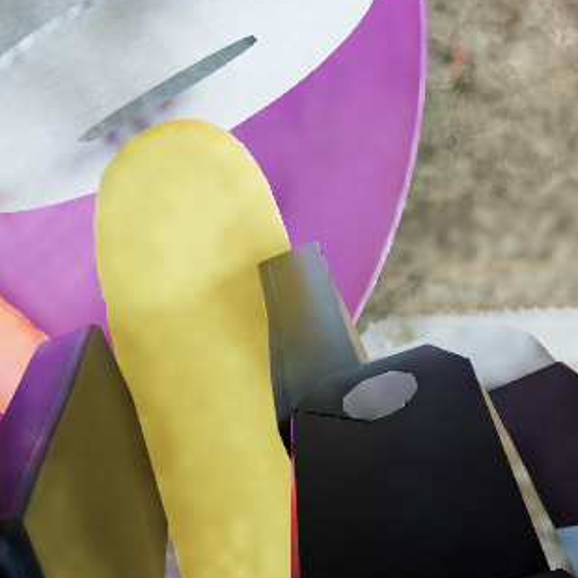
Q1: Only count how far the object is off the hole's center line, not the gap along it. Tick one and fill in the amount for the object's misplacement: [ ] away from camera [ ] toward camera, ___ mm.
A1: Away from camera, 5.7 mm
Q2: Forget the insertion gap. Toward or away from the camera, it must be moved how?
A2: Toward the camera
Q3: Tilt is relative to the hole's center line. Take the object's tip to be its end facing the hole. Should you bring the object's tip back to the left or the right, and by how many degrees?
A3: The left, 11°
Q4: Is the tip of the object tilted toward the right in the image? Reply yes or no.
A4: yes
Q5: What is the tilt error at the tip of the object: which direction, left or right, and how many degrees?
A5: Right, 11°
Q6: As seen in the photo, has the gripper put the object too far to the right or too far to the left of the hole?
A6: It has put it too far to the left.
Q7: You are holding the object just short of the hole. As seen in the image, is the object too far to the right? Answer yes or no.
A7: No
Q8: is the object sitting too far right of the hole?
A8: no
